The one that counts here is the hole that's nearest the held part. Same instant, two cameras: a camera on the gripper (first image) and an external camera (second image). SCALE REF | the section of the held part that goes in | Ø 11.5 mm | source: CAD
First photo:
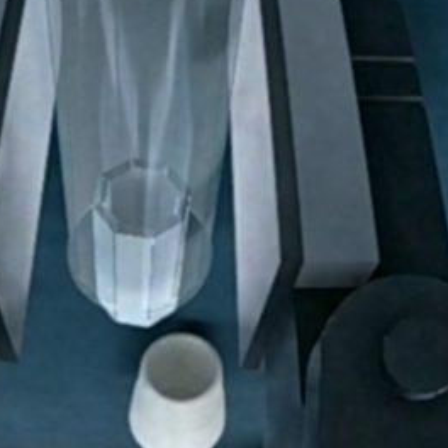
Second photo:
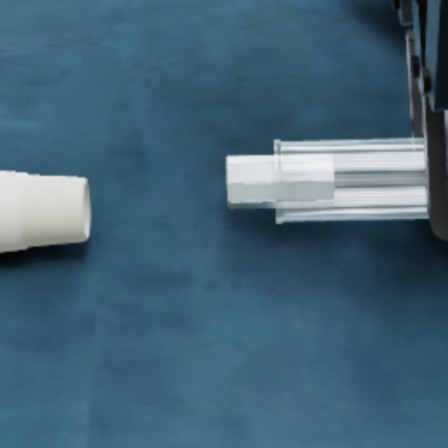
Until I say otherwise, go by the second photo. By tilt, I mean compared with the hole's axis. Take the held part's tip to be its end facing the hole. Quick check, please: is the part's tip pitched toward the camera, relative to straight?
No
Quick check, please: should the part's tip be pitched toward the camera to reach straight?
Yes
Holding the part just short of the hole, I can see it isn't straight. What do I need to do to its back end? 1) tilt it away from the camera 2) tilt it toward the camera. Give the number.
1
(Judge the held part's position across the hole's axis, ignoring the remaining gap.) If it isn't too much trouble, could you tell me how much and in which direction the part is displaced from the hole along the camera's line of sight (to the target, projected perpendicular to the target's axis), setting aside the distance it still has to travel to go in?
5 mm away from the camera
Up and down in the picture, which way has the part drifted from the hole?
Up
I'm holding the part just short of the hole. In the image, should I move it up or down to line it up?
down
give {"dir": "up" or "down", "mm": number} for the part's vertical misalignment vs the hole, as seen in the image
{"dir": "up", "mm": 5}
